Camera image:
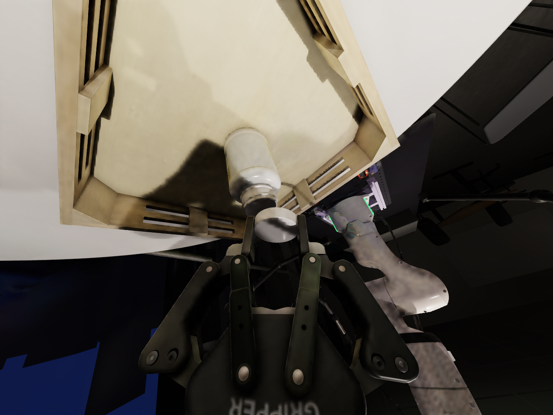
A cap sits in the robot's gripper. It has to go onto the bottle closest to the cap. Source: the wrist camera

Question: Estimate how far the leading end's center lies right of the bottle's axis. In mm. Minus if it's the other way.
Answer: +11.4
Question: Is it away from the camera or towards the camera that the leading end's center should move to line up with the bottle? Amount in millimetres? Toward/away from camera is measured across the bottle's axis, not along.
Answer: away, 2.9 mm
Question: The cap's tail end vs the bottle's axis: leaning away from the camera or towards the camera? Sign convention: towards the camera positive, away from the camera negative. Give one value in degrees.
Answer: +11
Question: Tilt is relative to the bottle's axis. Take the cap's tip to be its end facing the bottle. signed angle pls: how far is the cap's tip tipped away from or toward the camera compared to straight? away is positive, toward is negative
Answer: +11°
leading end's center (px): [276, 221]
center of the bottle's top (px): [260, 208]
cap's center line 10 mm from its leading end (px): [276, 230]
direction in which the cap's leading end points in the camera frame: [0.02, -0.74, 0.67]
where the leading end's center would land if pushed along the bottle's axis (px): [271, 203]
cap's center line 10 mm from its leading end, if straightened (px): [279, 231]
